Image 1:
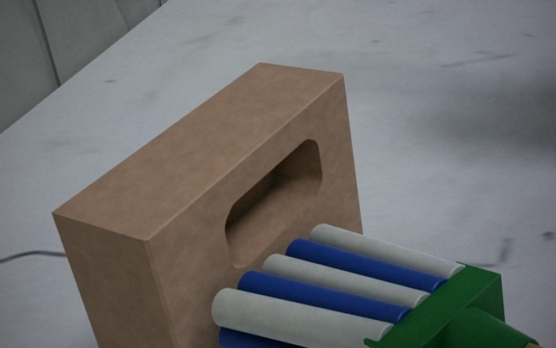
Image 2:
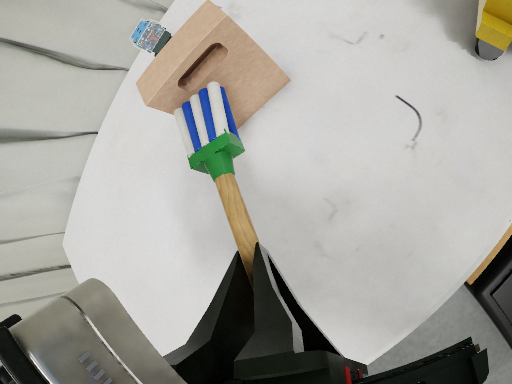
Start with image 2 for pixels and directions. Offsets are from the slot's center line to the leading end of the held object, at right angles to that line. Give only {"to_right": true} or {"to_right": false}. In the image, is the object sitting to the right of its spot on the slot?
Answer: {"to_right": false}
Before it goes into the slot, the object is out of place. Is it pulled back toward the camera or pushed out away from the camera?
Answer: Pushed out
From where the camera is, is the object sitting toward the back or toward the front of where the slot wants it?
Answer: back
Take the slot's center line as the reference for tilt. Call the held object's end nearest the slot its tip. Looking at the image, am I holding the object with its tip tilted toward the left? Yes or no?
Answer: No
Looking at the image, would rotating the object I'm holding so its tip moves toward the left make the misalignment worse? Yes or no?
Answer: No
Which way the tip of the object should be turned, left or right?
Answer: It should be turned to the left.
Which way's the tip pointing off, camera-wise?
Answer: Away from the camera.
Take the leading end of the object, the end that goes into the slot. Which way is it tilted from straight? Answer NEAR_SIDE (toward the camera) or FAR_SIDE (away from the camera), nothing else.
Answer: FAR_SIDE
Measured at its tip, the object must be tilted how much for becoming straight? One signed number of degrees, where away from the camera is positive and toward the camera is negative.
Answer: -3°
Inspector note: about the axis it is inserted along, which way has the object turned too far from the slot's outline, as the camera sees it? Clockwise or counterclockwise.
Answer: clockwise
